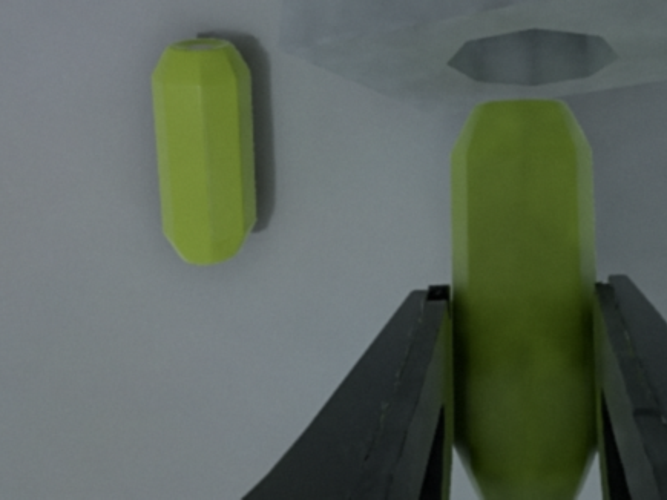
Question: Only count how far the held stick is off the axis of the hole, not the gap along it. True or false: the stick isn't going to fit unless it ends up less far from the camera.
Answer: True

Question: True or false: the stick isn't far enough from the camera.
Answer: False

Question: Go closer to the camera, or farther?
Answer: Closer.

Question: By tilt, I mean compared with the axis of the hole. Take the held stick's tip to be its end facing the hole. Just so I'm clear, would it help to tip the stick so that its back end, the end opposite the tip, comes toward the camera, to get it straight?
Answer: Yes

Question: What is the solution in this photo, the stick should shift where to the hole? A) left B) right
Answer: B

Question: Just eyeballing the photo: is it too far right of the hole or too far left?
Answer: It's too far left.

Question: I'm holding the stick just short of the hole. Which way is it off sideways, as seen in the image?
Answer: Left.
